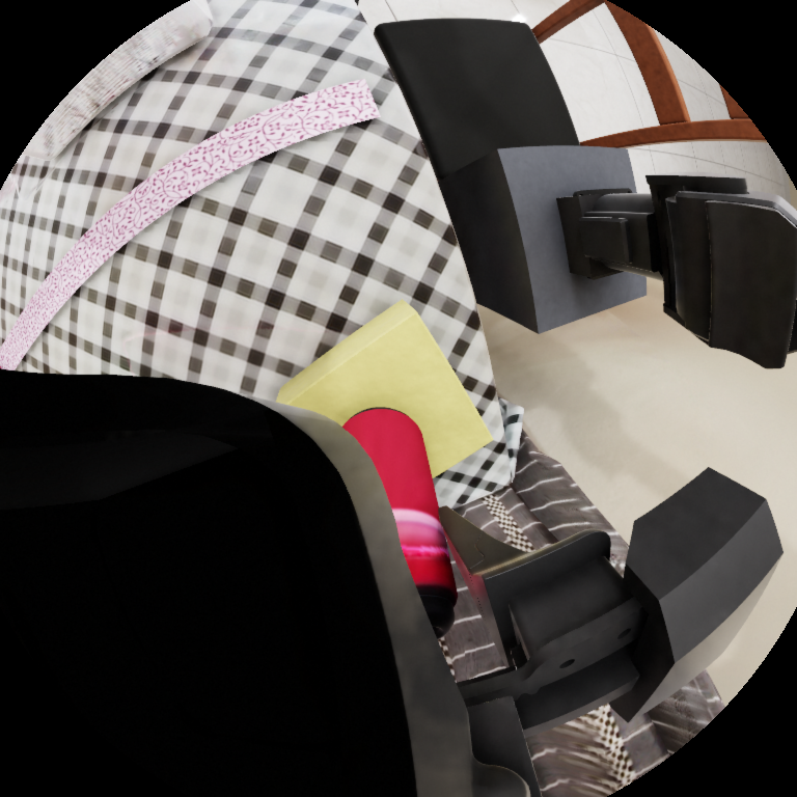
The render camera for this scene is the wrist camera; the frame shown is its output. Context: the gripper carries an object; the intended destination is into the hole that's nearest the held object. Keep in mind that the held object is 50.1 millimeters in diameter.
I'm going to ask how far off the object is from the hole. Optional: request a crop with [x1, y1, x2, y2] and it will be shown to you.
[270, 340, 450, 520]
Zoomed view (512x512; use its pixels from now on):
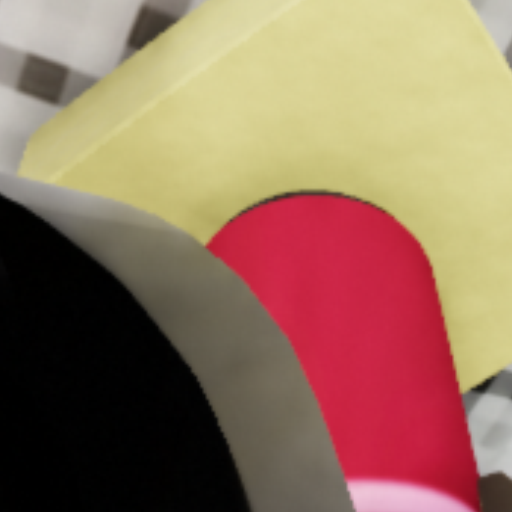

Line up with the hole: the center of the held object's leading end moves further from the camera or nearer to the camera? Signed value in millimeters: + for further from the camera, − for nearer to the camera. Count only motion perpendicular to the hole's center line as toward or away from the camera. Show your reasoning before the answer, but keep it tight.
Leading end at (308, 281), hole at (309, 293)
Gap along the axis ≈ 6.8 mm
Pushed straight in, it lands at (304, 263)
Its miss has a component of 30.4 px nearer to the camera
Scale that way ≈ 3.8 px/mm
Offset = 30.4 / 3.8 = 8.0 mm
Answer: 8.0

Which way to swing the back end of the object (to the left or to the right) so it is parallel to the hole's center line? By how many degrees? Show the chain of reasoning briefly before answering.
Leading end at (308, 281)
30 mm back along its center line: (320, 379)
If it were straight, that would be at (329, 377)
The difference has a component of 9.1 px to the left
At about 5.59 px/mm, that's 9.1 / 5.59 = 1.6 mm
Its back end leans asin(1.6 / 30) = 3° that way, so its leading end points to the right
Answer: 3° right
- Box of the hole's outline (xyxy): [192, 191, 423, 381]
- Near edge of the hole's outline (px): (288, 193)
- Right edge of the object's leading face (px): (414, 261)
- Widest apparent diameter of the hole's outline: 233 px
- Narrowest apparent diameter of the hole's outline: 188 px
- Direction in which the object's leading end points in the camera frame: [-0.12, -0.47, 0.87]
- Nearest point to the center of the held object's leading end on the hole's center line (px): (313, 312)
